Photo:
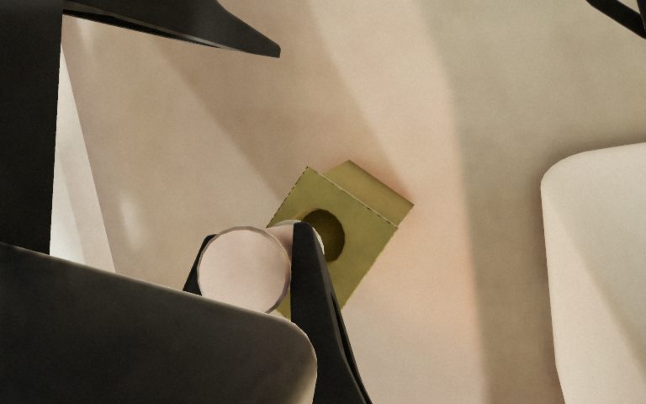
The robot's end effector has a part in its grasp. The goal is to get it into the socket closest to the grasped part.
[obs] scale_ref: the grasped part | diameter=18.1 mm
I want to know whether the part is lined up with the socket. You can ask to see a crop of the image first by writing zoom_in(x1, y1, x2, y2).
zoom_in(190, 190, 370, 370)
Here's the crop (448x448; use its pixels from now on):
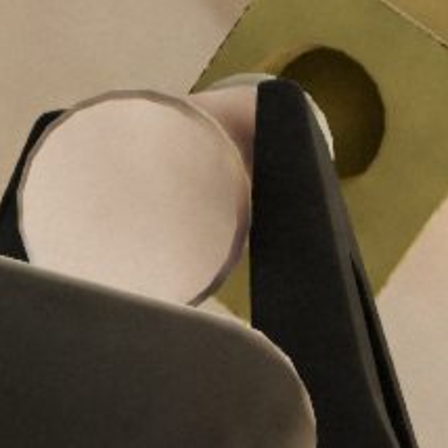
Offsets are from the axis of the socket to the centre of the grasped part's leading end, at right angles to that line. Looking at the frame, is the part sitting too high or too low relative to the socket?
Too low
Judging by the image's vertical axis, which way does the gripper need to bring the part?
Up
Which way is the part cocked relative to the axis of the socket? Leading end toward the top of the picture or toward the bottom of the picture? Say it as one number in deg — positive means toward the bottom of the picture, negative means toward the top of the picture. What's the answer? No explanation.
-1
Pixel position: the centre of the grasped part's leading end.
(254, 153)
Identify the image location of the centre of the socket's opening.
(309, 119)
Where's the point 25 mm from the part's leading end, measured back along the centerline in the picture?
(207, 174)
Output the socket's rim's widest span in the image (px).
153
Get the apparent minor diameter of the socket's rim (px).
148
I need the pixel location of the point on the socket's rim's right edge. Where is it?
(385, 120)
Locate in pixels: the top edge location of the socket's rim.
(309, 43)
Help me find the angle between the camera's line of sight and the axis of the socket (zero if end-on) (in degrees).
8
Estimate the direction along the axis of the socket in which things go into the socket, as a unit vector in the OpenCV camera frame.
[0.12, 0.02, 0.99]
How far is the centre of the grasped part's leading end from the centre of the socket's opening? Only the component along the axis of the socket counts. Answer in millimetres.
Can't tell exactly when looking along the axis: probably 21 to 41 mm. A look from the side would help.
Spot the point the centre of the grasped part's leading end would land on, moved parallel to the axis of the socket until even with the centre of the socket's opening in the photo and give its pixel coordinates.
(295, 138)
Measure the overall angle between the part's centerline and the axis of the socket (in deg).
1
